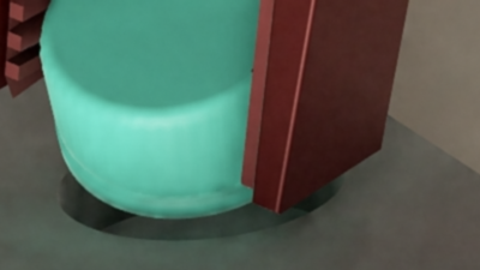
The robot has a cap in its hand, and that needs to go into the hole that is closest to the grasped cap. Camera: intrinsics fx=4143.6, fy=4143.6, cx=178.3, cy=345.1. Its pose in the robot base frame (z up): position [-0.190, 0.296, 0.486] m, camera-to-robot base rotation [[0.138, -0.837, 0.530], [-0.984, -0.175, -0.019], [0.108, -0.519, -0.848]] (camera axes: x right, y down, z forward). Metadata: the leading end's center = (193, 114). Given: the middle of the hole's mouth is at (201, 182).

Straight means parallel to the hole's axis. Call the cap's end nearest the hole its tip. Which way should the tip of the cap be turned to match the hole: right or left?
Left

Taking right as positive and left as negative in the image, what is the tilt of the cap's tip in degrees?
6°

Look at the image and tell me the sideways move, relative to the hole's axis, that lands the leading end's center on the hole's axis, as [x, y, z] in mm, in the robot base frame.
[0.4, -0.2, -0.2]

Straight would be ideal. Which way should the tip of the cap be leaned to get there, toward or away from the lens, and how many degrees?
Toward the lens, 25°

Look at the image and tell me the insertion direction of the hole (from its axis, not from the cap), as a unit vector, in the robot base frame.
[-0.52, -0.25, -0.82]

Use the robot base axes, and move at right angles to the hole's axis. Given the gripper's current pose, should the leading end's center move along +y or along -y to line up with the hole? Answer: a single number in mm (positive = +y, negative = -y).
0

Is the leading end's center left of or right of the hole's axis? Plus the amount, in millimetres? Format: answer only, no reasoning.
0 mm

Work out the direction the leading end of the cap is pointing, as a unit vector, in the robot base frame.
[-0.10, -0.28, -0.95]

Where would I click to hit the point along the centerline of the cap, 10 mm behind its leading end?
(180, 58)

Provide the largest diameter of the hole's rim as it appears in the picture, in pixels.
289

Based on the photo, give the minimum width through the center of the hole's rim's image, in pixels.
111

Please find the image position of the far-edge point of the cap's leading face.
(178, 18)

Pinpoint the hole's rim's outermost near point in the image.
(206, 239)

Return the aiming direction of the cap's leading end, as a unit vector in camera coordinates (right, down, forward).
[0.16, 0.63, 0.76]

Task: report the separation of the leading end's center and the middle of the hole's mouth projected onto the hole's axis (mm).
9

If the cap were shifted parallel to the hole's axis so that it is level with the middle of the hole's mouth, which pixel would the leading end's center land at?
(199, 183)
